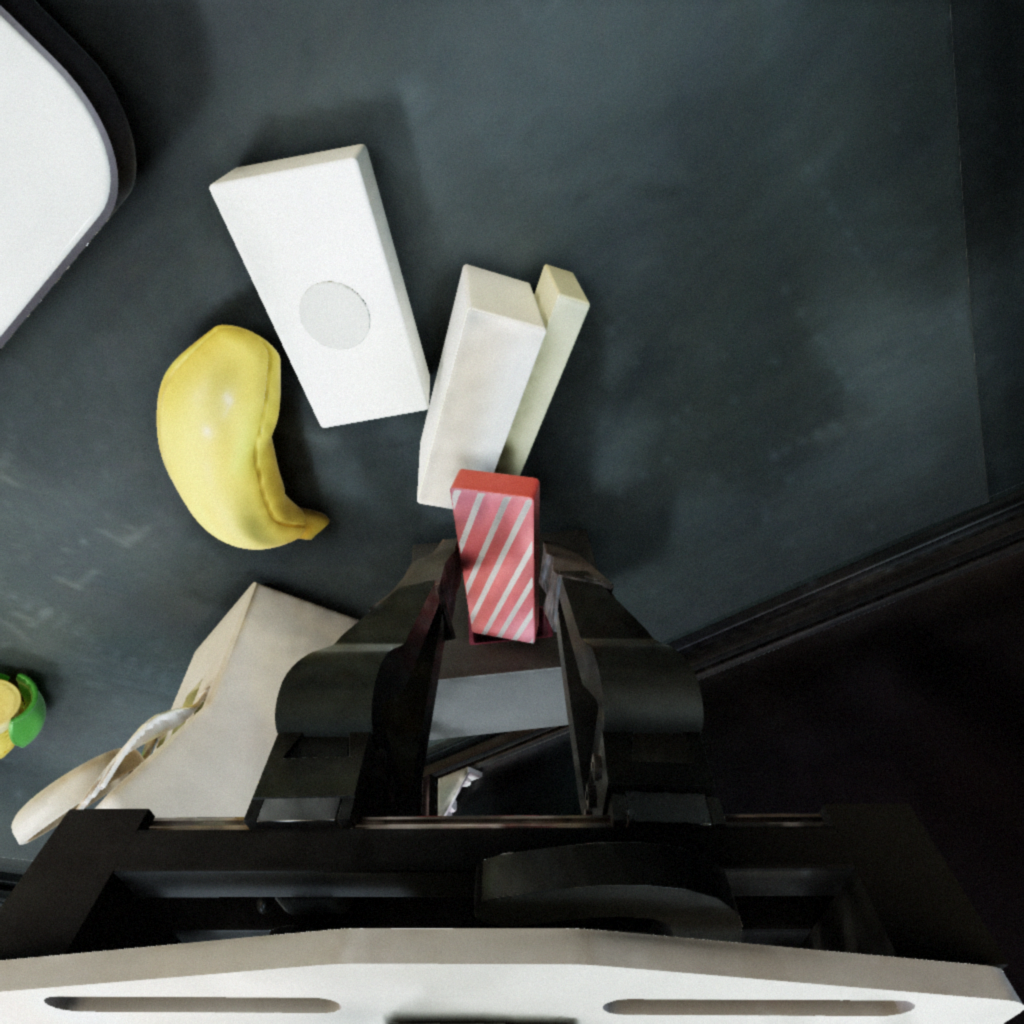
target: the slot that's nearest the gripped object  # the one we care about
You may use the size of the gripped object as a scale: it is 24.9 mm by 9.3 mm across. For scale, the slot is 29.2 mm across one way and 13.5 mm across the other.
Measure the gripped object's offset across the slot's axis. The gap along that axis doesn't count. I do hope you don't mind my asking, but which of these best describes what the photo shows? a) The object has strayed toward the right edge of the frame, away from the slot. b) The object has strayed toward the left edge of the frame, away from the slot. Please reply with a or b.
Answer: b

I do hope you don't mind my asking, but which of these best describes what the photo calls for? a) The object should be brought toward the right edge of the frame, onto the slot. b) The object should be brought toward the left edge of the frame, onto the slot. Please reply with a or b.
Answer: a

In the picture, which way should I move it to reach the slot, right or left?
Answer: right

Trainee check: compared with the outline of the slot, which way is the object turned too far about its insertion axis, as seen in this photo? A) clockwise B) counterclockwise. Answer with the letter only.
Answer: A

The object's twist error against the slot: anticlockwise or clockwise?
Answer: The twist error is clockwise.

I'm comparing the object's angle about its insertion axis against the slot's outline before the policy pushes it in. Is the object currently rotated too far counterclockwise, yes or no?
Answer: No.

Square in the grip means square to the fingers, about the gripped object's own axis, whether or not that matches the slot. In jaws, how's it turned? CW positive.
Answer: +13°

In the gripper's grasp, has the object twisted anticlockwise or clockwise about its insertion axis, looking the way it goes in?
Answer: Clockwise

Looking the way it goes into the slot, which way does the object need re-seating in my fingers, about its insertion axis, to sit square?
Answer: Counterclockwise

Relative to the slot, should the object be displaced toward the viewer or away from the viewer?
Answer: Away from the viewer
